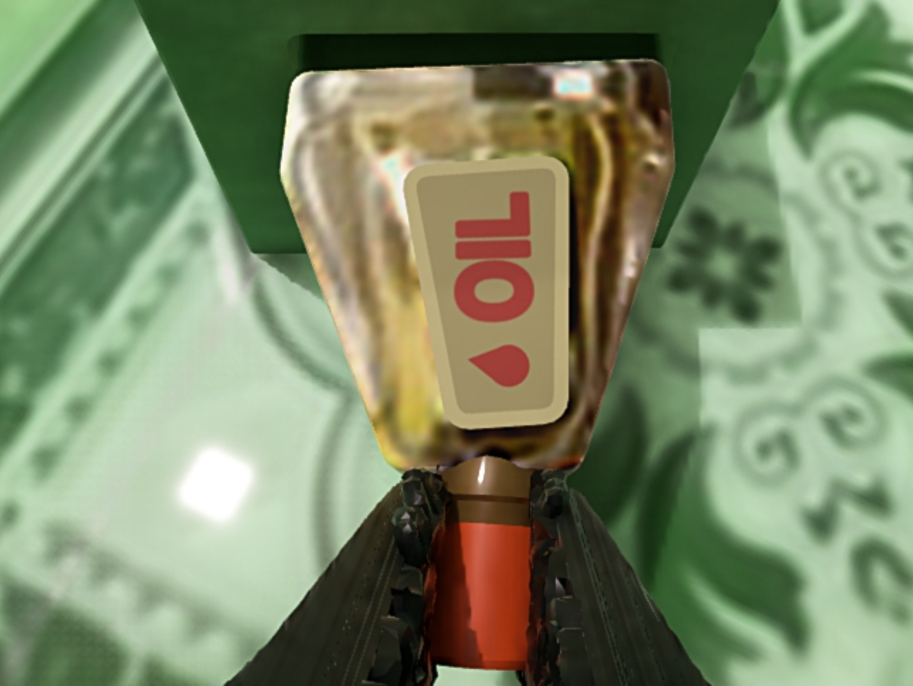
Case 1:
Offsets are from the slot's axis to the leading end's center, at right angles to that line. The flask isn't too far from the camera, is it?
No, it isn't.

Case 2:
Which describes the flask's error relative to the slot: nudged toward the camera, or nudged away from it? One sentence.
It's nudged toward the camera.

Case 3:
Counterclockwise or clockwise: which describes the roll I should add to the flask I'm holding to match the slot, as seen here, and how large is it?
Clockwise, 3°.

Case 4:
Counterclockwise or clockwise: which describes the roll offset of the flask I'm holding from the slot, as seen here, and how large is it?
Counterclockwise, 3°.

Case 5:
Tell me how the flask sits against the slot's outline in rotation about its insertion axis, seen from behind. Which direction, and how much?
Counterclockwise, 3 degrees

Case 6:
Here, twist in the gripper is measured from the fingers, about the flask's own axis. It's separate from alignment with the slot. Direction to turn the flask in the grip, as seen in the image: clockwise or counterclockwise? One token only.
clockwise

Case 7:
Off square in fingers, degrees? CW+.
-2°

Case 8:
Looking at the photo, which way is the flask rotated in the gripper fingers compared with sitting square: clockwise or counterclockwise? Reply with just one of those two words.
counterclockwise

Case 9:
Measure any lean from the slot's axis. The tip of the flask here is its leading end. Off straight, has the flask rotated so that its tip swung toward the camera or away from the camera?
Toward the camera

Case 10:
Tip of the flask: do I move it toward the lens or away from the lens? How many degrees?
Away from the lens, 5°
